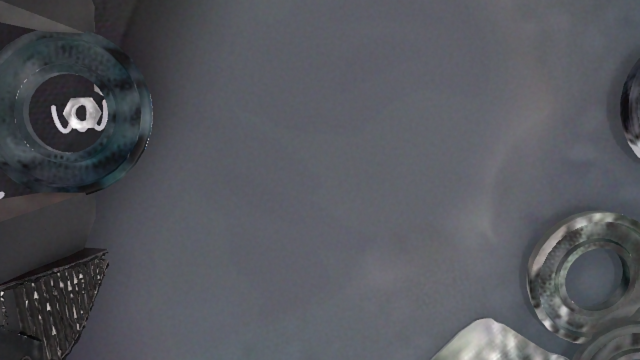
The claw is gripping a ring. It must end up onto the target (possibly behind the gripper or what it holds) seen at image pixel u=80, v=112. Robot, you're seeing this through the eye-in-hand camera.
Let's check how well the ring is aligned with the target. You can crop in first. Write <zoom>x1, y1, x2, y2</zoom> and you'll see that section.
<zoom>0, 0, 240, 240</zoom>
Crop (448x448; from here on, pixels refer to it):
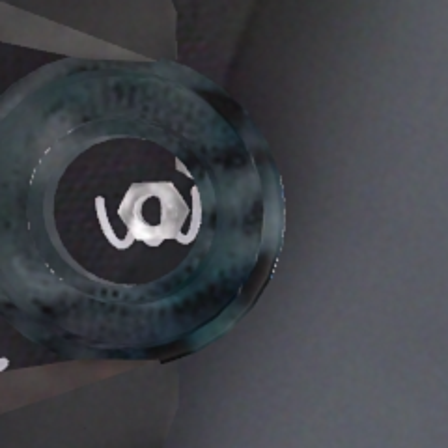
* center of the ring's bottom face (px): (131, 211)
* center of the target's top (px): (149, 209)
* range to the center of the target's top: 20.3 cm
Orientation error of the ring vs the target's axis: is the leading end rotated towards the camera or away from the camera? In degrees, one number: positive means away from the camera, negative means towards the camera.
+3
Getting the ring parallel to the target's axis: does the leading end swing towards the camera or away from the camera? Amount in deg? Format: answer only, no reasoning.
towards, 3°
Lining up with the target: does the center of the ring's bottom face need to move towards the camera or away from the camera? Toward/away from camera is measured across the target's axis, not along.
towards
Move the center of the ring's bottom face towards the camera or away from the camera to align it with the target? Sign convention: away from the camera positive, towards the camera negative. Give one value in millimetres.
-2
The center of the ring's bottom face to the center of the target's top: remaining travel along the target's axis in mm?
Can't tell exactly when looking along the axis: about 0 to 16 mm. A side view would help.
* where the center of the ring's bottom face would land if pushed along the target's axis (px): (137, 211)
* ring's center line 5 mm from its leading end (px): (122, 210)
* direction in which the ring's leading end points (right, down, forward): [-0.14, -0.08, 0.99]
